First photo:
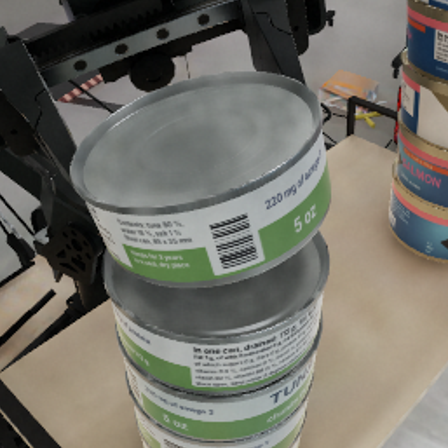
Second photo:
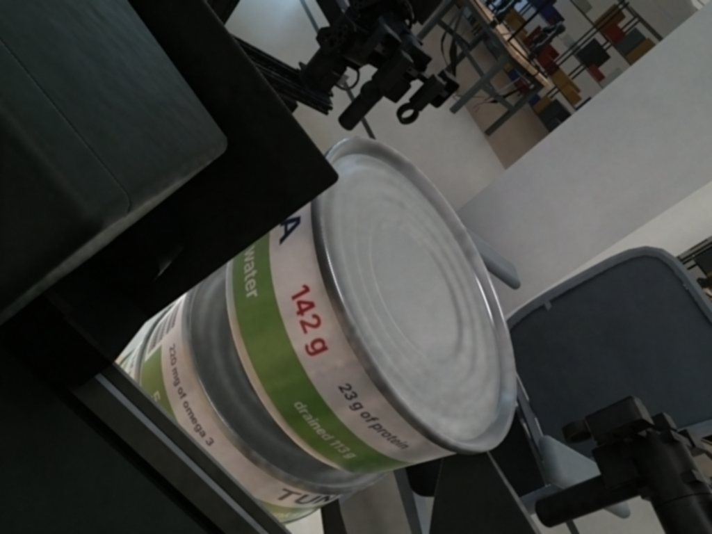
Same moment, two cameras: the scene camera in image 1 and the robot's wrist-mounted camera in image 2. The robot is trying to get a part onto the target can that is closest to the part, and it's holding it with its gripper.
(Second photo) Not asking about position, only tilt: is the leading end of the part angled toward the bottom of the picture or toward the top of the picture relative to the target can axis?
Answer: Up

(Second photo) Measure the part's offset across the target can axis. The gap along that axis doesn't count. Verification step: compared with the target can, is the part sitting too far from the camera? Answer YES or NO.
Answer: NO

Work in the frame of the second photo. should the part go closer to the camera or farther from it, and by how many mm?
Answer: farther from the camera, 4.1 mm

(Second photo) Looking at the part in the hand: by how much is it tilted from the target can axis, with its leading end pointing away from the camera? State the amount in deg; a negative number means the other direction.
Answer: 0
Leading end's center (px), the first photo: (218, 211)
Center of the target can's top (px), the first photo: (215, 252)
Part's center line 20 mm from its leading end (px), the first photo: (203, 165)
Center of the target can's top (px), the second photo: (312, 352)
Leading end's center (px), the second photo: (334, 327)
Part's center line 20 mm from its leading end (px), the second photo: (388, 302)
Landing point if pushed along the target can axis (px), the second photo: (302, 353)
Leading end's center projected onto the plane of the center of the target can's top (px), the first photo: (219, 245)
